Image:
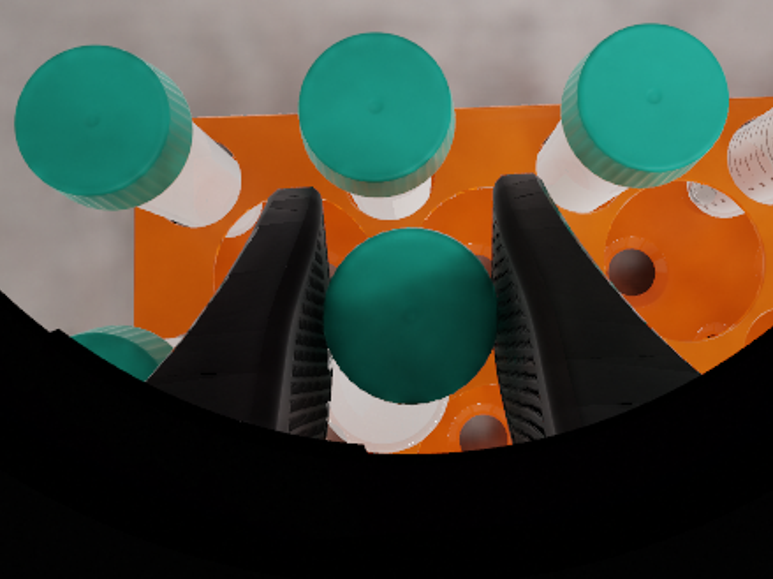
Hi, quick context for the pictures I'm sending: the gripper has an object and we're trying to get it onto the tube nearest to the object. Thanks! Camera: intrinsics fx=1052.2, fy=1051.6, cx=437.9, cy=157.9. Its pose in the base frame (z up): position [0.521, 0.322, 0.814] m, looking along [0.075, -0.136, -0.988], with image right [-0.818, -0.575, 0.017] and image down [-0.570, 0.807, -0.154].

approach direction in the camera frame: [-0.02, 0.15, 0.99]

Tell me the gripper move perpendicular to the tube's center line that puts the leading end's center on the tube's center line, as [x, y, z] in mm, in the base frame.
[-2.1, 9.0, 0.0]

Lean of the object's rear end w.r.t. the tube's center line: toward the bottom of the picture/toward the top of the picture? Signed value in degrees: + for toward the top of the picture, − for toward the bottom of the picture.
-1
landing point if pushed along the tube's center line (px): (412, 314)

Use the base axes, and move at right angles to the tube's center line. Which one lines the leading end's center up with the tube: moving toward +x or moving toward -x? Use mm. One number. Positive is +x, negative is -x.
-2
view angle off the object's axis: 1°
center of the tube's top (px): (383, 384)

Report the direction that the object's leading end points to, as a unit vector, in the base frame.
[0.00, -0.01, -1.00]

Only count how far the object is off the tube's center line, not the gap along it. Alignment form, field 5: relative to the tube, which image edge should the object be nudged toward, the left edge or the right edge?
Left edge

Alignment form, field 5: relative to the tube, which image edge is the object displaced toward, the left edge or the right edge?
Right edge

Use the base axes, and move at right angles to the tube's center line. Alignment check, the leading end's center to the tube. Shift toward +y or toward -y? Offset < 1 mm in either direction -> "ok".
+y
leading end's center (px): (411, 314)

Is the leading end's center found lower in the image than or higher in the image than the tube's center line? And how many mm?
higher, 9 mm

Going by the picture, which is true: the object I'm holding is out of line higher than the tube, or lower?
higher
